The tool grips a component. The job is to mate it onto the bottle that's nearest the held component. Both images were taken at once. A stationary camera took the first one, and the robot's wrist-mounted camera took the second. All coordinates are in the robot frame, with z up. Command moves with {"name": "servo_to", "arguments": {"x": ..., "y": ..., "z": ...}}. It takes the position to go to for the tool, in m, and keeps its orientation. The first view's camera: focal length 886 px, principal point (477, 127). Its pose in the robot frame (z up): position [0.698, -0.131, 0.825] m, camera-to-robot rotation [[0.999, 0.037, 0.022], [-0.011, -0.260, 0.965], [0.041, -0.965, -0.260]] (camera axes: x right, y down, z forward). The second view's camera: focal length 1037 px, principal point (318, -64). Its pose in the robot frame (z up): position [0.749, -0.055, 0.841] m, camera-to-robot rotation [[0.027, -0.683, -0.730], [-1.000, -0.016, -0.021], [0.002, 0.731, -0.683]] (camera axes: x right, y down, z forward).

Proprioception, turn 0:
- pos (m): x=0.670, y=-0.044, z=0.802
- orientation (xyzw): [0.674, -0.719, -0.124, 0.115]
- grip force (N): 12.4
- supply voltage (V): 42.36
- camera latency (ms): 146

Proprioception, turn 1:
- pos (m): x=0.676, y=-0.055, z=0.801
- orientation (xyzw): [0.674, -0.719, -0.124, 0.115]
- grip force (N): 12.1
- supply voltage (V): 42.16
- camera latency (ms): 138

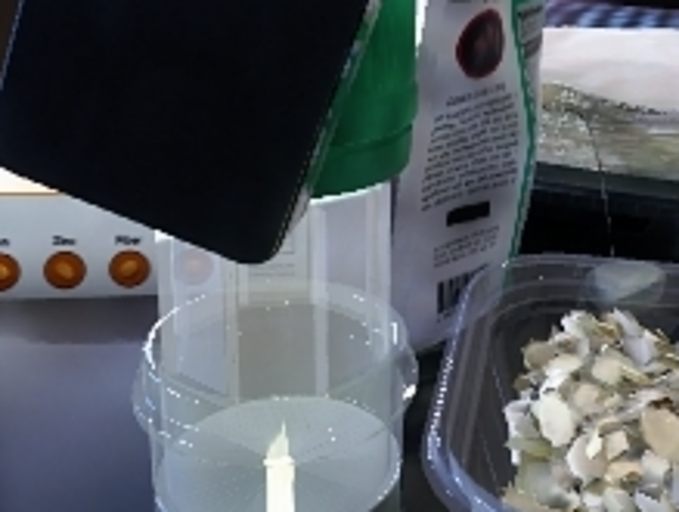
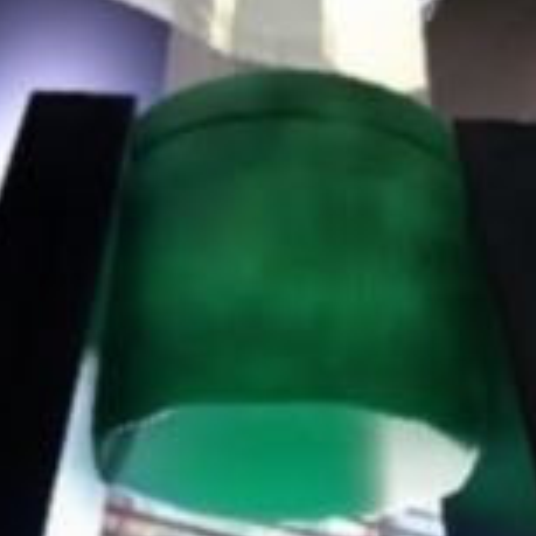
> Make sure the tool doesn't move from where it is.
{"name": "servo_to", "arguments": {"x": 0.676, "y": -0.055, "z": 0.801}}
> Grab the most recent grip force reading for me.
12.1 N
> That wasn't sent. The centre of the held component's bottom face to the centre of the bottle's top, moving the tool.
{"name": "servo_to", "arguments": {"x": 0.677, "y": -0.056, "z": 0.800}}
